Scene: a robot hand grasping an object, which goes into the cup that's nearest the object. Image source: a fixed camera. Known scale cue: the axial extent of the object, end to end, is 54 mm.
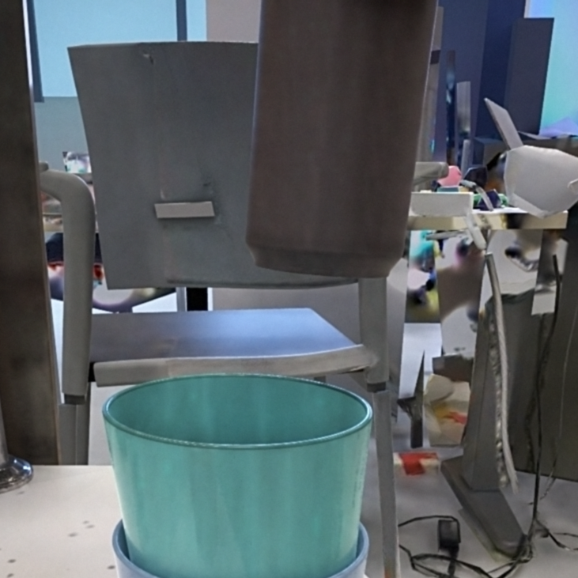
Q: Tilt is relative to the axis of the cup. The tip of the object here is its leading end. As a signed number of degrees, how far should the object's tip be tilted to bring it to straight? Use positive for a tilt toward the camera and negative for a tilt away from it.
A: -2.0°
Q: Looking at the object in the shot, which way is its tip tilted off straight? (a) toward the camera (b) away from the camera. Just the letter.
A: a
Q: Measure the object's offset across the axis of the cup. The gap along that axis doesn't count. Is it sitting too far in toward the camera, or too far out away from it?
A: Too far out away from it
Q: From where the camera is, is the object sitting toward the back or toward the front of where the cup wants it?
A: back
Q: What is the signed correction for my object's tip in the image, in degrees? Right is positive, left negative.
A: 4.3°
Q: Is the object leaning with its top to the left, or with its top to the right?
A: Top to the right
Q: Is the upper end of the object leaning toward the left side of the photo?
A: No
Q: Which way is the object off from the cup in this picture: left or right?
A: right
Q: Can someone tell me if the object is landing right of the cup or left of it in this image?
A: It's landing right of it.
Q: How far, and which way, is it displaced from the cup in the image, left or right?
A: 14.4 mm right
